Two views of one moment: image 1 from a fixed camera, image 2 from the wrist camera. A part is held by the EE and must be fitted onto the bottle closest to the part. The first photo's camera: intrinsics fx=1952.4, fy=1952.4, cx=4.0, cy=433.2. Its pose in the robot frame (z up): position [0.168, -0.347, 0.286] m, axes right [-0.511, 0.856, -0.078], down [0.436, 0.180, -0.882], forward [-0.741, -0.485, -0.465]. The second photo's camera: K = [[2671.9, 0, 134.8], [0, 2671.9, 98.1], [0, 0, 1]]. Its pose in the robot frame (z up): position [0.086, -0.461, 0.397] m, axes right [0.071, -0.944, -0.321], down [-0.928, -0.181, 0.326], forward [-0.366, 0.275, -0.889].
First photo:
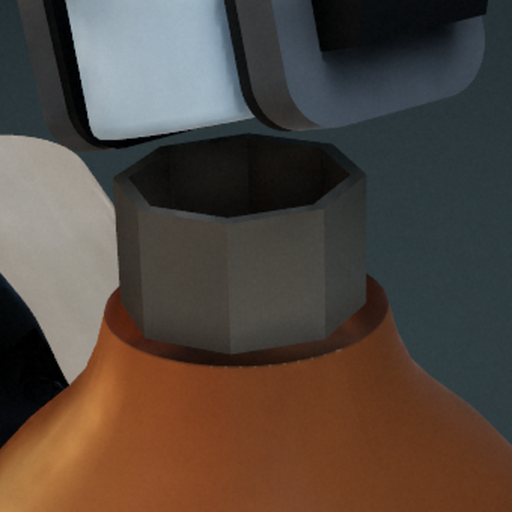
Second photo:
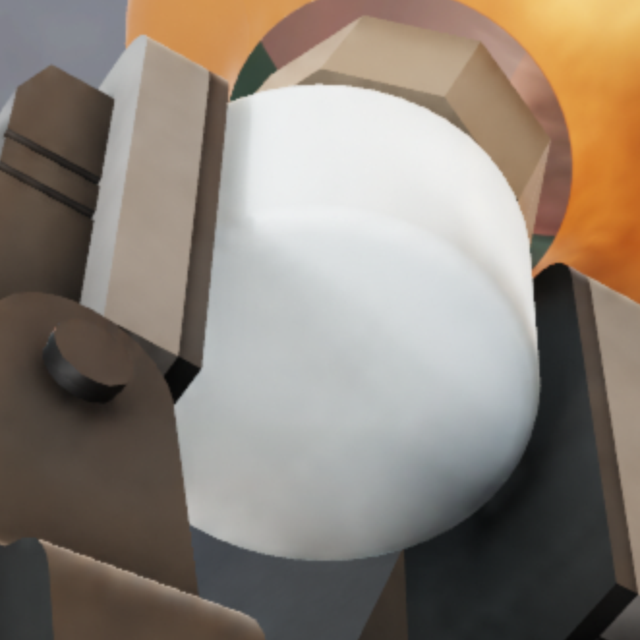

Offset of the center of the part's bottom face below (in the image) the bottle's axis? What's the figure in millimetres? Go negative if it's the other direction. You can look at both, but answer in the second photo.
-0.1

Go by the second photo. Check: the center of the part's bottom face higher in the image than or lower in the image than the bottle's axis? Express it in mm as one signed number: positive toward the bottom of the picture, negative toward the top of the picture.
-0.1

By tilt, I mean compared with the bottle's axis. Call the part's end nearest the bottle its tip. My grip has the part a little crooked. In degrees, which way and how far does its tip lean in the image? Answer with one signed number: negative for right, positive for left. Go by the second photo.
14°

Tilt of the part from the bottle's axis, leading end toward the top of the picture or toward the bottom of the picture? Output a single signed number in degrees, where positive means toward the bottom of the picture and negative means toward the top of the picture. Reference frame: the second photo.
-11

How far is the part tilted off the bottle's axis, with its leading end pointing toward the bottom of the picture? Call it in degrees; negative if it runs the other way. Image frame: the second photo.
-11
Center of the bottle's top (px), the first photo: [238, 175]
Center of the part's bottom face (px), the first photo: [245, 110]
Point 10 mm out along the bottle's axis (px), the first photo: [235, 75]
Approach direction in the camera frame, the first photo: [0.08, 0.88, 0.47]
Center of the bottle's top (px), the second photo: [358, 222]
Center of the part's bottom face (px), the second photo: [323, 253]
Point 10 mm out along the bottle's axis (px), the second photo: [323, 274]
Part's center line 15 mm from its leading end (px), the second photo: [318, 380]
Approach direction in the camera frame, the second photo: [0.32, -0.33, 0.89]
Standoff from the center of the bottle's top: 6.7 mm
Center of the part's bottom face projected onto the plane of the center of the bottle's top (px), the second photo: [346, 220]
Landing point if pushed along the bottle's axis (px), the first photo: [247, 176]

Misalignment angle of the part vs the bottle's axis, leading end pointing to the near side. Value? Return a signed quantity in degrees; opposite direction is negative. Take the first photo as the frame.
+16

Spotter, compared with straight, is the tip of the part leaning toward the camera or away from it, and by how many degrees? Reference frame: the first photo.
Toward the camera, 16°
